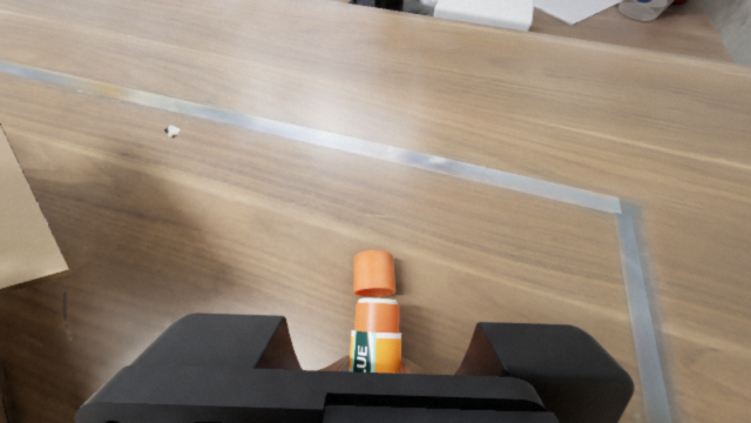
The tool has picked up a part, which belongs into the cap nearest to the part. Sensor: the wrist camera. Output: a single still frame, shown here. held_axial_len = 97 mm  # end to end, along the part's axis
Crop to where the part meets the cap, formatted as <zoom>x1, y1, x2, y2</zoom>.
<zoom>310, 230, 460, 380</zoom>
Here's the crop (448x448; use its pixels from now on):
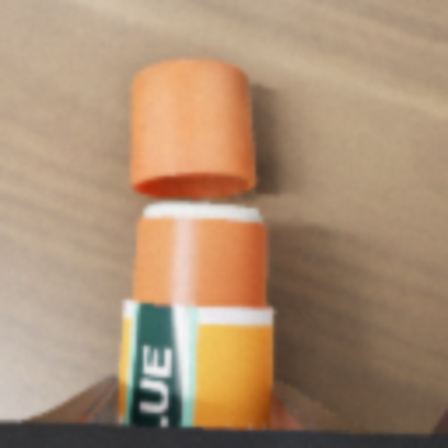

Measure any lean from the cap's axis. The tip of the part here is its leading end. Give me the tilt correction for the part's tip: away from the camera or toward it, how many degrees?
Away from the camera, 5°

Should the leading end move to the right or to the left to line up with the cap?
Left

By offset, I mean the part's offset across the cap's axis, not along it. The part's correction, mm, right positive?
-1.8 mm

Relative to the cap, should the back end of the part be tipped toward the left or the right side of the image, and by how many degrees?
Toward the right side, 5 degrees

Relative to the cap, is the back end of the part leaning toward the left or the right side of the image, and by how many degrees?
Toward the left side, 5 degrees

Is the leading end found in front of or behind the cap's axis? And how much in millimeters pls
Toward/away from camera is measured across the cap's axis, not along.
Hard to tell from this view: somewhere between 29.0 mm in front and 13.0 mm in front. A closer look or another angle would help.

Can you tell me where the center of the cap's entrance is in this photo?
[193, 187]

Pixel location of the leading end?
[203, 208]

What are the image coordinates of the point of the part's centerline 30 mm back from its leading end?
[195, 386]

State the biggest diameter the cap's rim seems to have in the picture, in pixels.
114 px

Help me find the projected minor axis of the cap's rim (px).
24 px

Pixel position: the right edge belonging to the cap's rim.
[251, 184]

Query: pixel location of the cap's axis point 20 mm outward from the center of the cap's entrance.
[197, 287]

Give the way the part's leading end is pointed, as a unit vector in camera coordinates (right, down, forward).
[0.05, -0.92, 0.40]

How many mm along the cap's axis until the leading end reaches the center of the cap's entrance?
7.6 mm

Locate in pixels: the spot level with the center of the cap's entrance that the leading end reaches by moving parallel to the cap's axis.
[201, 168]
